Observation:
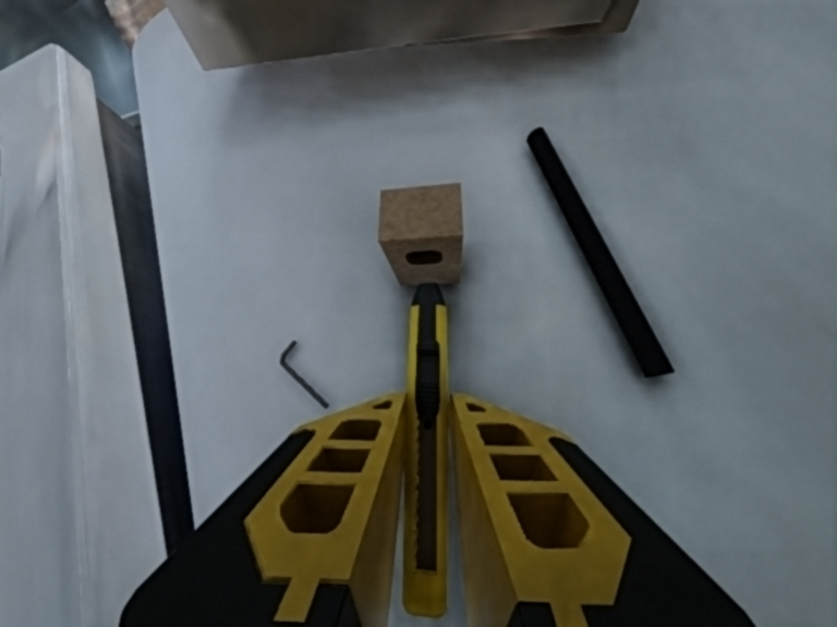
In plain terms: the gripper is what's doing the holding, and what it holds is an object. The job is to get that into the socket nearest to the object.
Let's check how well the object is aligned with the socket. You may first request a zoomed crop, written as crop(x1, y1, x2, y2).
crop(290, 190, 550, 450)
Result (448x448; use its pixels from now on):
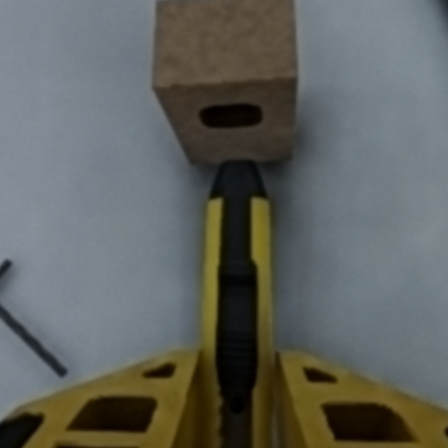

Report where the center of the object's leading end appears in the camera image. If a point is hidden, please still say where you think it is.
(239, 165)

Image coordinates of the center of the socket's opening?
(230, 116)

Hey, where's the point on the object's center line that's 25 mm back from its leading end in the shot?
(237, 266)

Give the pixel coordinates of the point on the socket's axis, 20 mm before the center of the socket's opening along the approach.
(231, 193)

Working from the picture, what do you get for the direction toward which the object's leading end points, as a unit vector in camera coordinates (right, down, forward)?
[0.02, -0.94, 0.34]

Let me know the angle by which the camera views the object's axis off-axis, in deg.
64

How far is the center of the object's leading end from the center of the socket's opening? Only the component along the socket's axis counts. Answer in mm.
11.8 mm

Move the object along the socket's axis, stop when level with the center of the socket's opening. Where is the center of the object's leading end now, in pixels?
(238, 121)

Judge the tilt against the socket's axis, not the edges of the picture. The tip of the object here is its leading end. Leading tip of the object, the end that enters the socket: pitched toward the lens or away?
Away

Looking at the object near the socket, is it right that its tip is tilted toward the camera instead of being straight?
No

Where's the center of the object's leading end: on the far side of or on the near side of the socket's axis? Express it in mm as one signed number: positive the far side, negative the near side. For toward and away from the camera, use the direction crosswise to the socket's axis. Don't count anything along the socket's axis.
2.7
